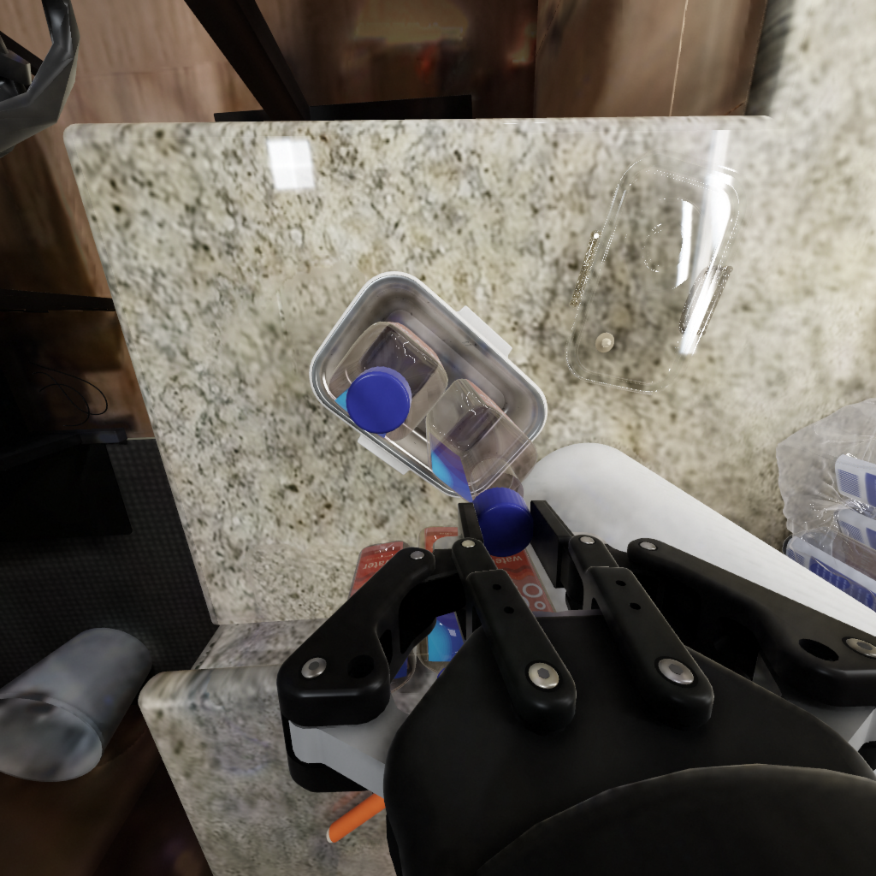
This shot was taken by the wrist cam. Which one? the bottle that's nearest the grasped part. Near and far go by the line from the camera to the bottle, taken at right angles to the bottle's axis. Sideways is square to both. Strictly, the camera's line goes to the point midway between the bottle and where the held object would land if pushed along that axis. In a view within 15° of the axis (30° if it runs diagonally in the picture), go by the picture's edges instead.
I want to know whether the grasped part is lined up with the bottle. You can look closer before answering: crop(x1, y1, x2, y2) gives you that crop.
crop(440, 440, 570, 570)
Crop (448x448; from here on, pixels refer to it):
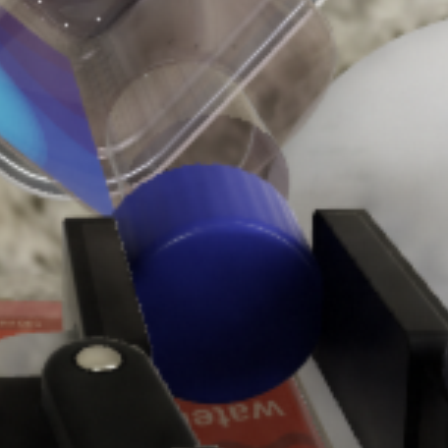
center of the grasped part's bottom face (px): (200, 255)
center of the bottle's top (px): (207, 191)
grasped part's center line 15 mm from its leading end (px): (219, 311)
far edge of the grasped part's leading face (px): (235, 336)
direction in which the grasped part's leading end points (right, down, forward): [-0.02, -0.31, 0.95]
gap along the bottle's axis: 4.6 mm
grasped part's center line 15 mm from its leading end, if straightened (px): (223, 312)
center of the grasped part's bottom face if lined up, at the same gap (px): (213, 206)
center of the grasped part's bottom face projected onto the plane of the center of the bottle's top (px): (193, 240)
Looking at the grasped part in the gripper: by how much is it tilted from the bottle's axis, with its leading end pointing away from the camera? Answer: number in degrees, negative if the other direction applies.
1.1
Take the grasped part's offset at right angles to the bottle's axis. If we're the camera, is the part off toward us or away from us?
away from us
